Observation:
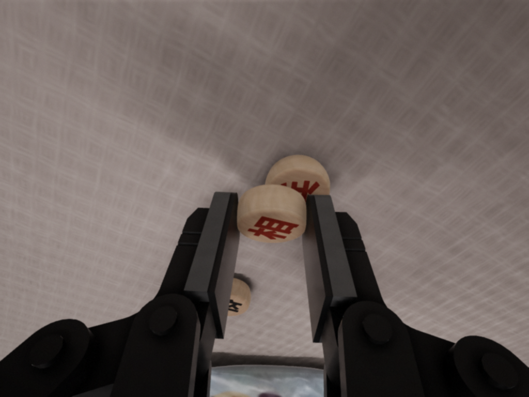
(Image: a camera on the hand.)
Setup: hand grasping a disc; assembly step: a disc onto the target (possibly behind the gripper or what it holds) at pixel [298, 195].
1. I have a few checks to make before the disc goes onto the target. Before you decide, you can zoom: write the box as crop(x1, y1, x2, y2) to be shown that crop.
crop(170, 110, 350, 290)
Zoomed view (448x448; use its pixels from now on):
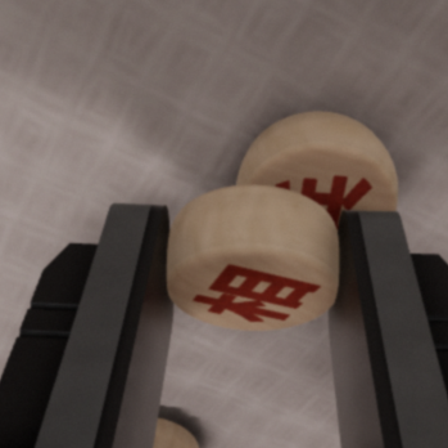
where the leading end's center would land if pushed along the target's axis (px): (254, 210)

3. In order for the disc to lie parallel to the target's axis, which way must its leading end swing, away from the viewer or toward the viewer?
away

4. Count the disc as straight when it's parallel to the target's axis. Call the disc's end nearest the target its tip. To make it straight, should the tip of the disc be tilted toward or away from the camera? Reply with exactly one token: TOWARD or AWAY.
AWAY
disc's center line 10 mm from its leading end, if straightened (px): (253, 277)
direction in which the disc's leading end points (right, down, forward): [0.04, -0.83, 0.56]
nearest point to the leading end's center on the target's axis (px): (320, 233)
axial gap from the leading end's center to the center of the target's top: 4.6 mm
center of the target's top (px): (318, 213)

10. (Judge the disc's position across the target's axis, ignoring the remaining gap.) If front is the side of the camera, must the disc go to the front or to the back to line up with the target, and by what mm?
To the back, 1.3 mm.
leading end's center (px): (253, 229)
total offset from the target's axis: 9.6 mm
